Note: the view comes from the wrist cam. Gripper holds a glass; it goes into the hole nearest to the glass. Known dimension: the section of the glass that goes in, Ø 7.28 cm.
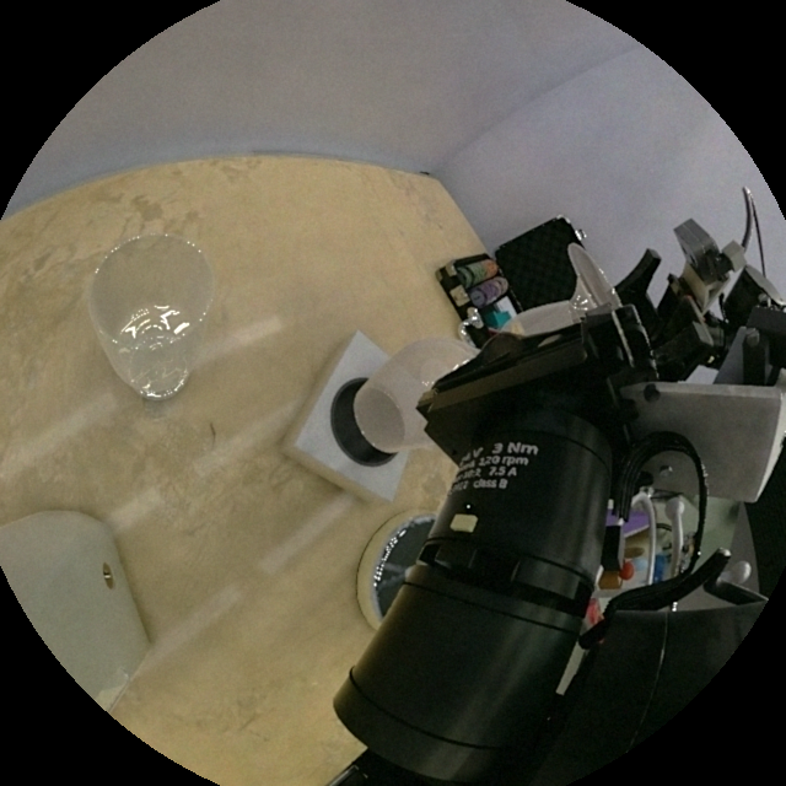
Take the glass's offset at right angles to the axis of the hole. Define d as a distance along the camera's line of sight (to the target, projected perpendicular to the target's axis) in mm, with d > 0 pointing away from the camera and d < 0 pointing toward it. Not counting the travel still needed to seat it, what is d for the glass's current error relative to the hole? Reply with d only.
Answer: 4.7
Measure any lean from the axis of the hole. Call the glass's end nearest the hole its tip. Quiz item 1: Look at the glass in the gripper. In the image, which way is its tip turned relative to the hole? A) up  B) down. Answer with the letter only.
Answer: B
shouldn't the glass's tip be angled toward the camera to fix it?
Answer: no
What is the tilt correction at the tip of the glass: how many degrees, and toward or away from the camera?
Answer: 12° away from the camera
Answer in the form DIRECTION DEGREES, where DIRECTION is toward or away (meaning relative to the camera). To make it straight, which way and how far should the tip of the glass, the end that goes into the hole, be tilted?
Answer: away 12
